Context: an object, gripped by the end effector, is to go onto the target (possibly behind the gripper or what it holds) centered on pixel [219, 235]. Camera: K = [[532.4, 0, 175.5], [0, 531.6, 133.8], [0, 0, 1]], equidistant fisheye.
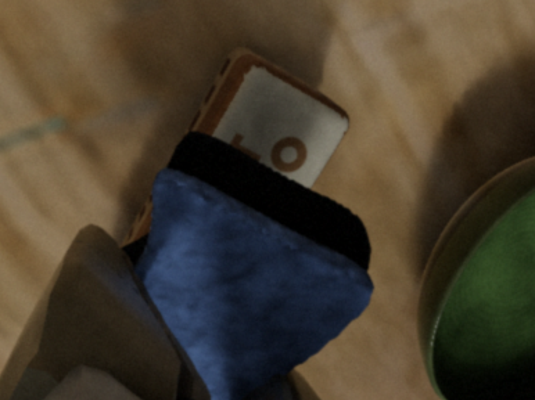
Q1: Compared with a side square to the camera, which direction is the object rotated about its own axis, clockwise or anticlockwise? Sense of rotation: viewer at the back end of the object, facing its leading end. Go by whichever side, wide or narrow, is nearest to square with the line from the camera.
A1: clockwise
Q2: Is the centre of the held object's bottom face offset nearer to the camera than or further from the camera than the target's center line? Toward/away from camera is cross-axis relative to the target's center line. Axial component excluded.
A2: nearer
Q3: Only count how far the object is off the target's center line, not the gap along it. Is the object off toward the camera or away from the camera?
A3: toward the camera
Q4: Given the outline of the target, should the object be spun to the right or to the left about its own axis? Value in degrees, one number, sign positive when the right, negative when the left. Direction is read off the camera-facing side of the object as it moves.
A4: 1
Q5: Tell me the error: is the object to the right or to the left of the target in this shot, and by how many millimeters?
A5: To the left, 8.1 millimeters
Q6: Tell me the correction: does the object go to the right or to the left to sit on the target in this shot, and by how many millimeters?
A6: To the right, 8.1 millimeters
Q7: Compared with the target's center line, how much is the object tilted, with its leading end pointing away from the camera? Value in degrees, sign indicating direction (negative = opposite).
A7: 0
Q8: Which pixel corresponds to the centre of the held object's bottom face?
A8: (205, 272)
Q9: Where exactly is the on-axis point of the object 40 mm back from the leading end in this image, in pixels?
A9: (178, 338)
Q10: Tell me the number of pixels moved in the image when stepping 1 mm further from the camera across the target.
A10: 1.9
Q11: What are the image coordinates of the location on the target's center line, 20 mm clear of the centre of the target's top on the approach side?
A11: (223, 256)
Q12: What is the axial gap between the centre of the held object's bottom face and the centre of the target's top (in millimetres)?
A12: 40.4 mm
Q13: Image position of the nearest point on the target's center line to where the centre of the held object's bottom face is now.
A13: (228, 282)
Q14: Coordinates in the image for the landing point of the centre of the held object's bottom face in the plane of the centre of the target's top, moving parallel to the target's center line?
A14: (200, 226)
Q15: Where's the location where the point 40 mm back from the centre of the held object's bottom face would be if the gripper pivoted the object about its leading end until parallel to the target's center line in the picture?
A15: (213, 335)
